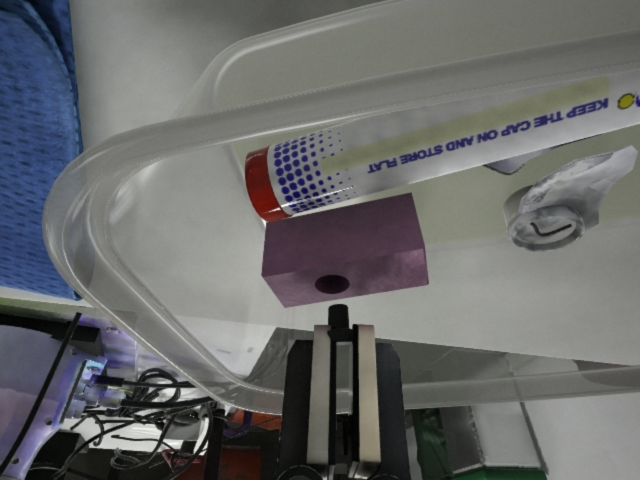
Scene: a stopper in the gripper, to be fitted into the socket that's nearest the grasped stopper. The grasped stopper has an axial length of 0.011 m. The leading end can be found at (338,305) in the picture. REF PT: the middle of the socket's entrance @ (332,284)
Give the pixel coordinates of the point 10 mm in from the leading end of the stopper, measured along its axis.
(339,339)

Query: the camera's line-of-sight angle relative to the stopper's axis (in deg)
77 deg

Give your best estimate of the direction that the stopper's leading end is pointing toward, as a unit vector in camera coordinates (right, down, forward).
[-0.01, -0.92, 0.39]

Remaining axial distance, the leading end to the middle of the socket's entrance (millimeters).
7 mm

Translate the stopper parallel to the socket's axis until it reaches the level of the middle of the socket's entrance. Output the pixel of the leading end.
(336,284)

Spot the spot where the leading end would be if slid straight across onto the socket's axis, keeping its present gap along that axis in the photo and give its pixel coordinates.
(333,305)

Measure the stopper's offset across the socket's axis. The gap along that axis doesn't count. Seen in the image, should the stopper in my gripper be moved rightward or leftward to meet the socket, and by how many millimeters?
Leftward, 2 mm

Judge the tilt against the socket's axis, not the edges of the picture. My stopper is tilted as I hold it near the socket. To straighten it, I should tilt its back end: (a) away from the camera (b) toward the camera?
b

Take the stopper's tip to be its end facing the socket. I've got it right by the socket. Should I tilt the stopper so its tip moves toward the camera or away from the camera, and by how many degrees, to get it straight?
Tip away from the camera, 17°

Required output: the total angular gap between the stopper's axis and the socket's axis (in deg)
17 deg
